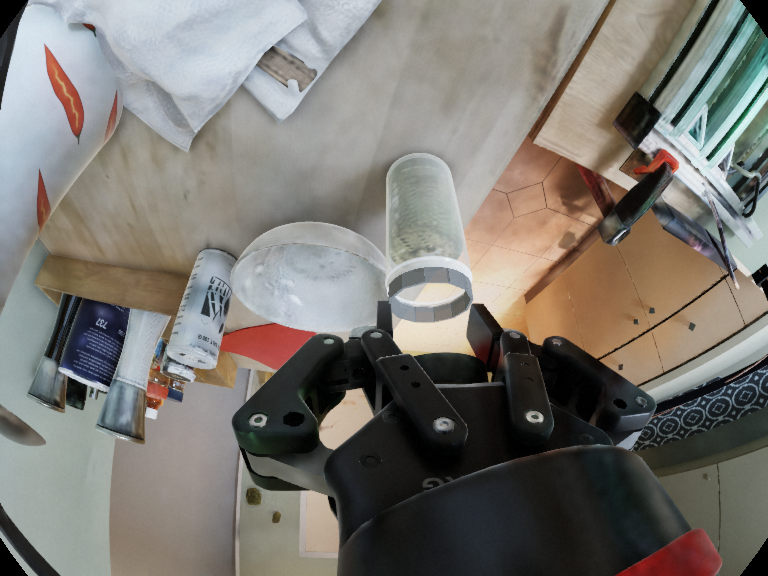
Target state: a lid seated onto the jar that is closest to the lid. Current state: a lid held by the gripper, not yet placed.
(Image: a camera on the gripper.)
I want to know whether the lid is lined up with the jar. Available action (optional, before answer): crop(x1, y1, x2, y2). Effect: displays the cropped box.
crop(340, 230, 550, 440)
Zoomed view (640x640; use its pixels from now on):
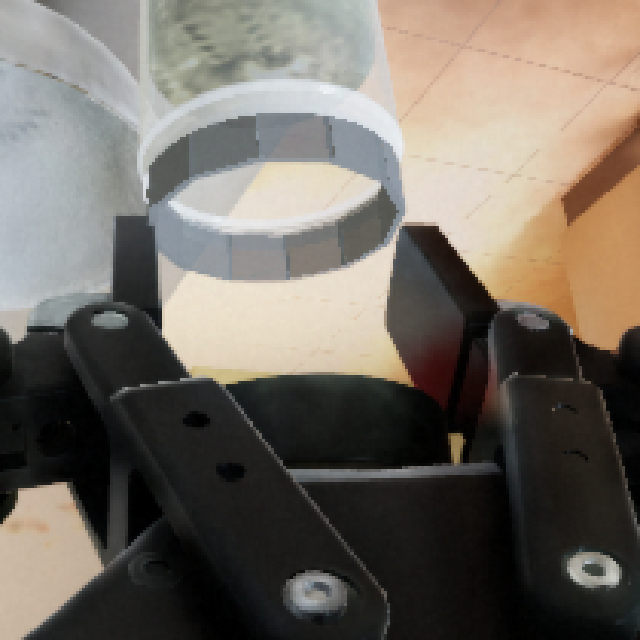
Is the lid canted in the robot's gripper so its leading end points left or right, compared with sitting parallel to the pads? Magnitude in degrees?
Unclear from this view: probably between 9° left and 22° right. A closer look or another angle would help.
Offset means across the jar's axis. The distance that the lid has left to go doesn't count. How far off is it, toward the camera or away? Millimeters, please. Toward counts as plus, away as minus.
-6 mm
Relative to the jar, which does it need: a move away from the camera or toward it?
toward
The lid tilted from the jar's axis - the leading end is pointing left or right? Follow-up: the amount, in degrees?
left, 1°
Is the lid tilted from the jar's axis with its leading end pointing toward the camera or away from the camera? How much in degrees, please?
away, 7°
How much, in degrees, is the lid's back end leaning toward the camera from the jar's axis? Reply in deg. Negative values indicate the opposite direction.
+7
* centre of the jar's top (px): (275, 226)
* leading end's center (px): (290, 444)
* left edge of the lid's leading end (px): (133, 456)
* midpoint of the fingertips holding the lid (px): (271, 265)
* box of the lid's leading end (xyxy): [132, 371, 445, 499]
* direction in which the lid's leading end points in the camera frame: [0.01, -0.77, 0.63]
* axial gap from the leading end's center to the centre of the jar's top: 36 mm
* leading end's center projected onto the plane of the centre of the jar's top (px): (277, 244)
